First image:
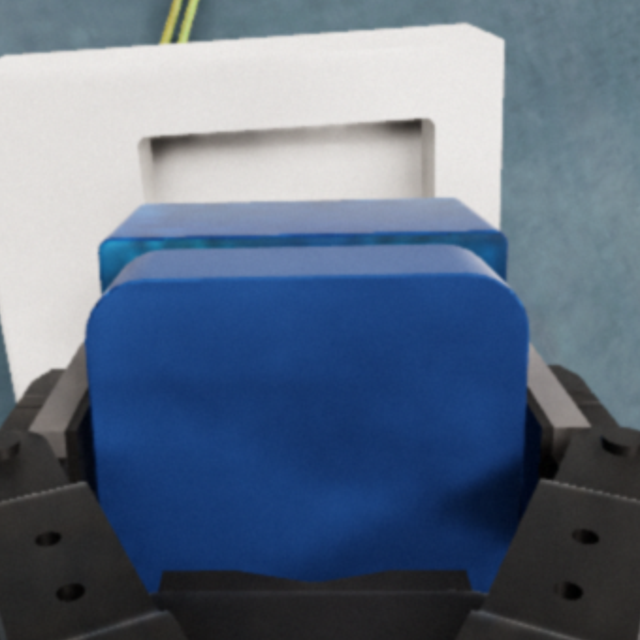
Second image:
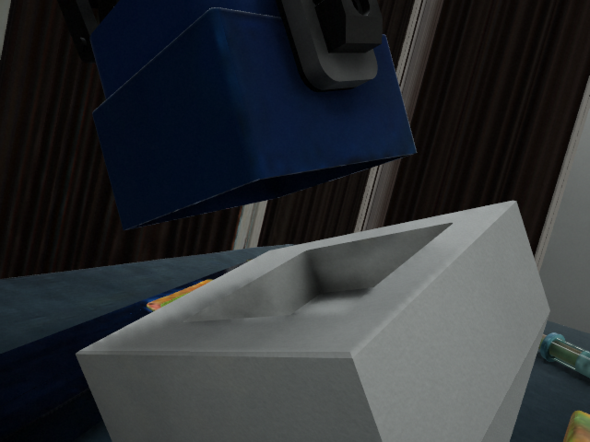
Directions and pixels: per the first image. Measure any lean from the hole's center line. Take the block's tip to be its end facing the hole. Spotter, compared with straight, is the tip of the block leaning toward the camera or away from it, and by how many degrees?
Away from the camera, 7.5°
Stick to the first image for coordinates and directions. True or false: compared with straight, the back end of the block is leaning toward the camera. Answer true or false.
true
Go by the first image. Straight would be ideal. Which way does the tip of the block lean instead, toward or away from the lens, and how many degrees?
Away from the lens, 7.5°
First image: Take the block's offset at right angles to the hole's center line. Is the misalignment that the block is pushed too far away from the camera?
Yes
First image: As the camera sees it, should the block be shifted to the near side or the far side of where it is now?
the near side
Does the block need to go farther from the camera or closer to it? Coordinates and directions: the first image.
Closer to the camera, by 9 mm.
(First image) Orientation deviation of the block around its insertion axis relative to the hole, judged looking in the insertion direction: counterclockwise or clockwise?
clockwise
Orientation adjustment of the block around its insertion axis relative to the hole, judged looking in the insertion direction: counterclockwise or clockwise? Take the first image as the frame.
counterclockwise
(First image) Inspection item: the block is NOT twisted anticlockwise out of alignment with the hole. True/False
True
